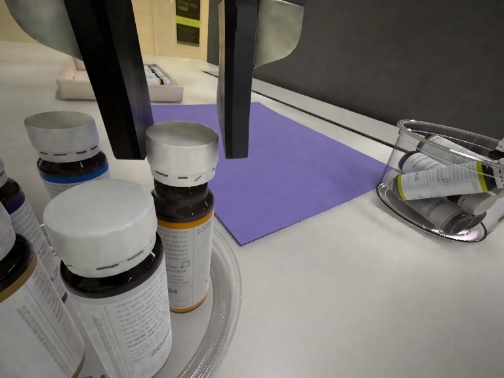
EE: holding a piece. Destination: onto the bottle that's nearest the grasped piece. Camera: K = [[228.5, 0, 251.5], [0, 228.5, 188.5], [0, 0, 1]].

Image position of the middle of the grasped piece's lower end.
(184, 170)
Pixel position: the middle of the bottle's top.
(181, 176)
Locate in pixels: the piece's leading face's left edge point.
(150, 170)
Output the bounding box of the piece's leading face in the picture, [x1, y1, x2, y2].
[150, 156, 215, 187]
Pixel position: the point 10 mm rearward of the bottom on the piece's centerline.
(183, 142)
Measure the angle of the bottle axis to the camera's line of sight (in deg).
58.9°
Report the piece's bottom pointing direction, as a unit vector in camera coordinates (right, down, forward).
[-0.14, 0.83, 0.54]
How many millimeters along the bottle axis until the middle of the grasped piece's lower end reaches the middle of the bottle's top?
4 mm
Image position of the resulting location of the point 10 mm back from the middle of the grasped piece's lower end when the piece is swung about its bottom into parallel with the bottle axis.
(183, 142)
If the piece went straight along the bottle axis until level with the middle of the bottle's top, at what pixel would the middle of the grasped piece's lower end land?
(184, 179)
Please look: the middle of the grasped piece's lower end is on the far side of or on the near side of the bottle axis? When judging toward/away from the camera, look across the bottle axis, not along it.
Near side
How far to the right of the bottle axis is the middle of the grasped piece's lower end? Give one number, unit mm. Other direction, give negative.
1
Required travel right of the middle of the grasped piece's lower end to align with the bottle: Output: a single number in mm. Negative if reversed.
-1
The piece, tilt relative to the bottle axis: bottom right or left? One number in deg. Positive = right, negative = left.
0.3
